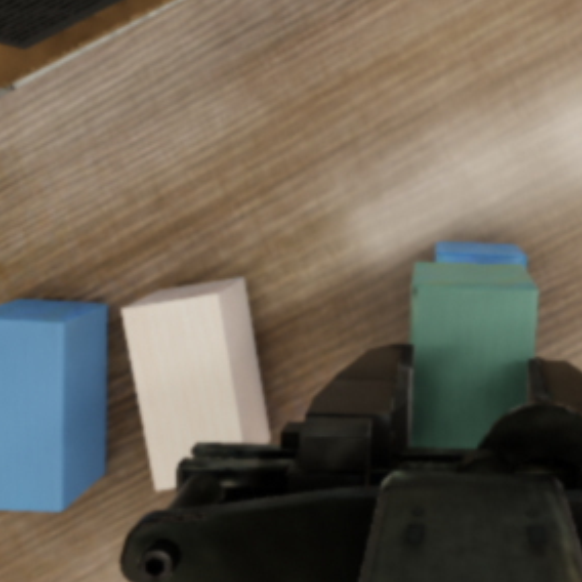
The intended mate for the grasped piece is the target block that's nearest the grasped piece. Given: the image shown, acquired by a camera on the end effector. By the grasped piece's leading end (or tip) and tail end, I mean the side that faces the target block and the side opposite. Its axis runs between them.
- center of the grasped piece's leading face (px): (464, 369)
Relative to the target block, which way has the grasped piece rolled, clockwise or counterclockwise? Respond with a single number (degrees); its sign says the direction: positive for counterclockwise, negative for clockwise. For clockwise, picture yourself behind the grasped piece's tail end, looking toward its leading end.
0.5
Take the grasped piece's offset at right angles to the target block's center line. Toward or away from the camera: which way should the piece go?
Away from the camera
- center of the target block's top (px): (476, 347)
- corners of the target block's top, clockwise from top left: (435, 251), (527, 255), (515, 439), (426, 436)
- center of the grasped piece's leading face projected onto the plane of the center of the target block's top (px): (462, 343)
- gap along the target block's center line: 27.9 mm
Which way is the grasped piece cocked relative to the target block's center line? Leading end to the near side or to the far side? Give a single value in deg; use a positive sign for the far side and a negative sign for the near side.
-1.9
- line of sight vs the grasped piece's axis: 19.5°
